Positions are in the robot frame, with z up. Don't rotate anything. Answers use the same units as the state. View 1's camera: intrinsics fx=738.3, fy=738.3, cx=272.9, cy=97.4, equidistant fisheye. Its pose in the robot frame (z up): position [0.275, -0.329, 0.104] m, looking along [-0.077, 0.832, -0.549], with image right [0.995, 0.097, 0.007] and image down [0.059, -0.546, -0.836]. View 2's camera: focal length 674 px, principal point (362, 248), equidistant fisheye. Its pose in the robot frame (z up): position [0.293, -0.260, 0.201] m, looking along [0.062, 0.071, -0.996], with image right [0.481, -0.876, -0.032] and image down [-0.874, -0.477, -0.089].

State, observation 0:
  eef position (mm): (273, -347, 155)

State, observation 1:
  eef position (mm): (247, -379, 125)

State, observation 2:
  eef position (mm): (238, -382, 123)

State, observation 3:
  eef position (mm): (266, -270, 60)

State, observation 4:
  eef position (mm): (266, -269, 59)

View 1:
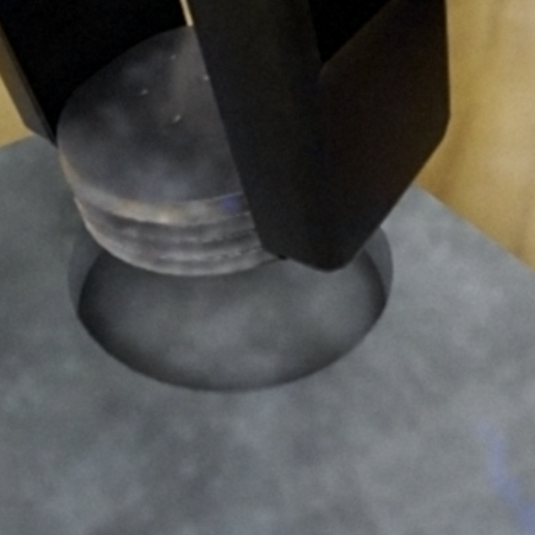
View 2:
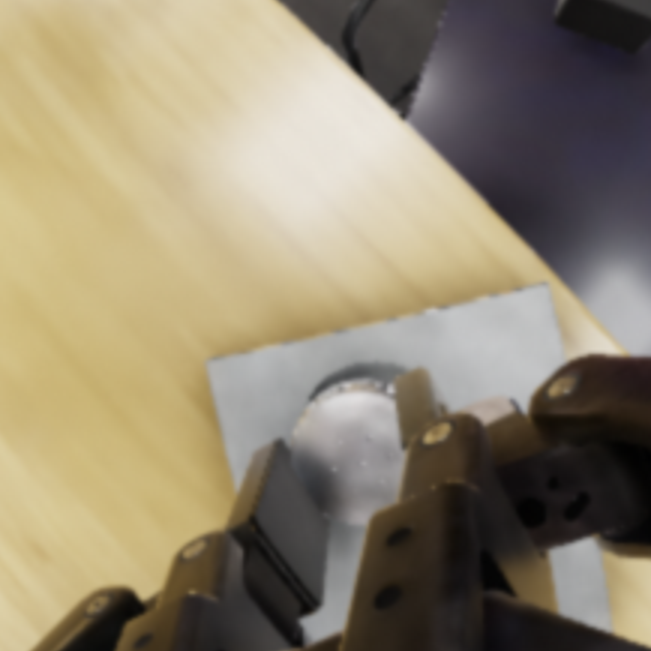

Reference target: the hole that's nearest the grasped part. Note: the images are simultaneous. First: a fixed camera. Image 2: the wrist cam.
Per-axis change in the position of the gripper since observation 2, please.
(28, 113, -64)
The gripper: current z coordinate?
59
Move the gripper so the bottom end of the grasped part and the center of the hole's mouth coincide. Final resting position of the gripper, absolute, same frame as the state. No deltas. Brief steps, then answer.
Now at (266, -269, 59)
Move by (1, -2, -12)
x: 266 + 1 = 267
y: -269 - 2 = -271
z: 59 - 12 = 47
=> (267, -271, 47)
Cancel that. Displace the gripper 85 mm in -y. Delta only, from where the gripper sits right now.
(0, -85, 0)
